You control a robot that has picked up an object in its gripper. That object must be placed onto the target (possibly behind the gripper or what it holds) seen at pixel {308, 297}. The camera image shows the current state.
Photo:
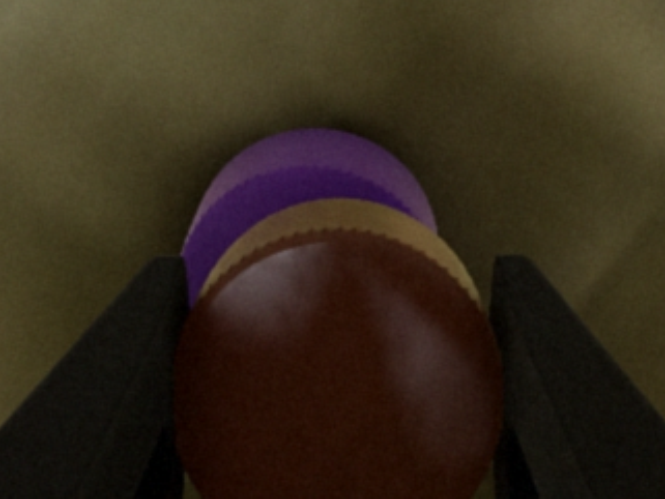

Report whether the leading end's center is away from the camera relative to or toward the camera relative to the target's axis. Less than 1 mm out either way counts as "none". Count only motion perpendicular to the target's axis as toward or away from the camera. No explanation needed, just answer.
Toward
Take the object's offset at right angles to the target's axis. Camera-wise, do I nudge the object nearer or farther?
farther
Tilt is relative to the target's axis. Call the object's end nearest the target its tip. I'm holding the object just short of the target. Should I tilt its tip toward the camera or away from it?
Toward the camera.
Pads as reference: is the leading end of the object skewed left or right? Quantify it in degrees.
0.2° right
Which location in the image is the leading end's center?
[339, 345]
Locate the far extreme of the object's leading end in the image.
[325, 492]
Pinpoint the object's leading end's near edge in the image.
[353, 197]
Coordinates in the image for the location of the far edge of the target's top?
[297, 422]
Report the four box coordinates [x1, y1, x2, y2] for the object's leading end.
[191, 197, 487, 493]
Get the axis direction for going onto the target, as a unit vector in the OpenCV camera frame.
[0.00, -0.16, 0.99]
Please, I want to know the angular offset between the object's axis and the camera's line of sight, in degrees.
15.6
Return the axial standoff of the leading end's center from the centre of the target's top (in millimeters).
18.8
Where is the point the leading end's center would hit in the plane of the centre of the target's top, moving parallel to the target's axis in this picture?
[343, 271]
